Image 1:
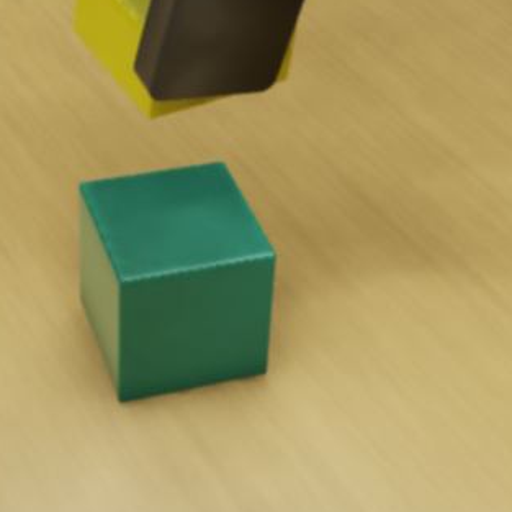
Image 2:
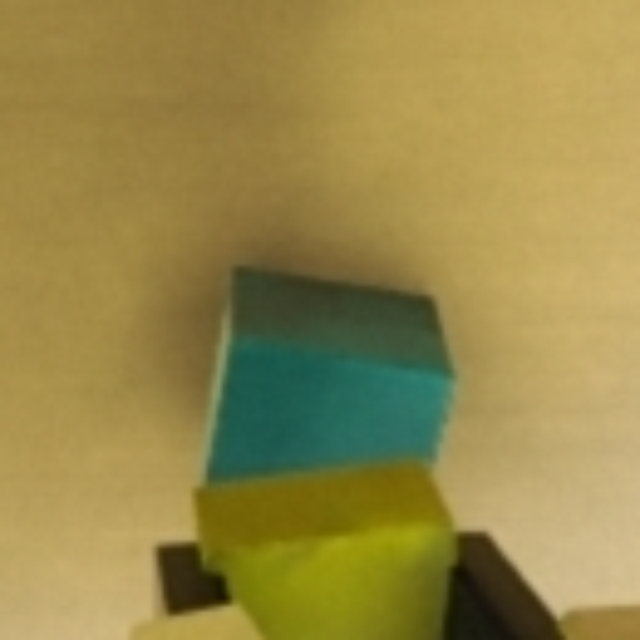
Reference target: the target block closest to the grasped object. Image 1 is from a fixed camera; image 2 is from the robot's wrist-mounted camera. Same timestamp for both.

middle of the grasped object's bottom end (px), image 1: x=179, y=56
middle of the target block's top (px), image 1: x=174, y=216
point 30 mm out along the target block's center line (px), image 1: x=179, y=67
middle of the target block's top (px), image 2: x=324, y=454
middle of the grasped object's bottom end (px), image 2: x=315, y=573
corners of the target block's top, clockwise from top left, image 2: x=228, y=338, x=458, y=375, x=412, y=561, x=195, y=529
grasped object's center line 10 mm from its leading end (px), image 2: x=330, y=620
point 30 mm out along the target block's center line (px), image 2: x=333, y=577
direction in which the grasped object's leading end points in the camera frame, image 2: [-0.04, -0.43, 0.90]
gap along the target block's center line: 31 mm
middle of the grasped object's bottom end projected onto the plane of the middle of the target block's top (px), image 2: x=309, y=447
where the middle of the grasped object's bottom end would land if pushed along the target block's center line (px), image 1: x=175, y=209
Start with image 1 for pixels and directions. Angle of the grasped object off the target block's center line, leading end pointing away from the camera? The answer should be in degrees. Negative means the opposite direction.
6
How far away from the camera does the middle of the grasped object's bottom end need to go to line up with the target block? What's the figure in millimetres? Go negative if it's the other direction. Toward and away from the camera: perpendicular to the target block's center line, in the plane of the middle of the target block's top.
-2
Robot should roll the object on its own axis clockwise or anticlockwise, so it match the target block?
clockwise
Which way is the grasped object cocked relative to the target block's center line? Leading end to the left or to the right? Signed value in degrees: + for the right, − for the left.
-4
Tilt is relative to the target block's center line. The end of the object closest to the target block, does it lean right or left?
It leans left.
